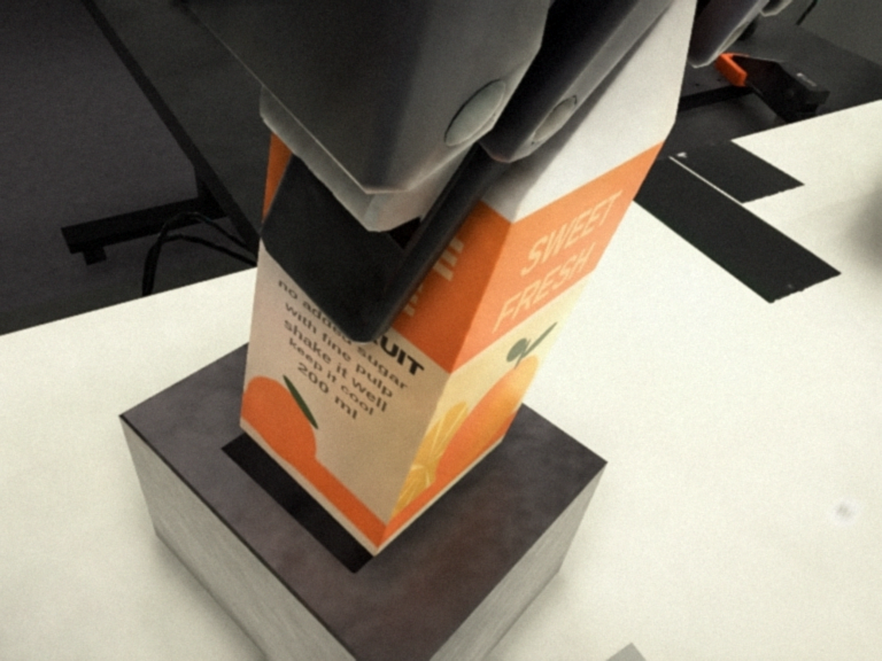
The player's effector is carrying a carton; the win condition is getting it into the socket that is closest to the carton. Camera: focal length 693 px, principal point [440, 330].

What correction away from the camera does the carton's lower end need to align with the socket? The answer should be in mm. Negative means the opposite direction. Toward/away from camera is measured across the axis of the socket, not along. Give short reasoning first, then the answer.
Leading end at [376, 434], socket at [360, 447]
Gap along the axis ≈ 5.7 mm
Pushed straight in, it lands at [375, 451]
Its miss has a component of 2.7 px towards the camera
Scale that way ≈ 3.86 px/mm
Offset = 2.7 / 3.86 = 0.7 mm
=> 0.7
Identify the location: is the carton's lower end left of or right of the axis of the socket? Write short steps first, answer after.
Leading end at [376, 434], socket at [360, 447]
Gap along the axis ≈ 5.7 mm
Pushed straight in, it lands at [375, 451]
Its miss has a component of 14.6 px right
Scale that way ≈ 4.81 px/mm
Offset = 14.6 / 4.81 = 3.0 mm
=> Right
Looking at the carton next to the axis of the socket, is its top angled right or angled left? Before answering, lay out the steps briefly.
Leading end at [376, 434]
30 mm back along its center line: [408, 330]
If it were straight, that would be at [384, 325]
The difference has a component of 24.7 px right
At about 5.75 px/mm, that's 24.7 / 5.75 = 4.3 mm
Its top leans asin(4.3 / 30) = 8° that way, so its leading end points left
=> Right
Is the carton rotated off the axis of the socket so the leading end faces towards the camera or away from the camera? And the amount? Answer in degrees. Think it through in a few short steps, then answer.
If it were straight, the carton would be seen about 39° from end-on
It's seen about 39° from end-on
Its top leans 39 - 39 = 0°
=> 0 degrees
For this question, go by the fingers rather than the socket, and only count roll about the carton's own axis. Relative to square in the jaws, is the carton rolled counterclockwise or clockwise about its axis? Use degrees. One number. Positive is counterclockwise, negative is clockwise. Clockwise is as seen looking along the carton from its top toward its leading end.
-3
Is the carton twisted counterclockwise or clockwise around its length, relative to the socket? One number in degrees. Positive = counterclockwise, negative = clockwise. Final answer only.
1
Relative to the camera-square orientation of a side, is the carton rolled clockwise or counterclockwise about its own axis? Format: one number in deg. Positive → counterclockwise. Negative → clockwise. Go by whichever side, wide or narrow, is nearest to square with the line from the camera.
-30
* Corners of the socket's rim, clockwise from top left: [220, 448], [366, 352], [494, 447], [353, 575]
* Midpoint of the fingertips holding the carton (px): [410, 237]
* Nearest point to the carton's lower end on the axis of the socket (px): [361, 430]
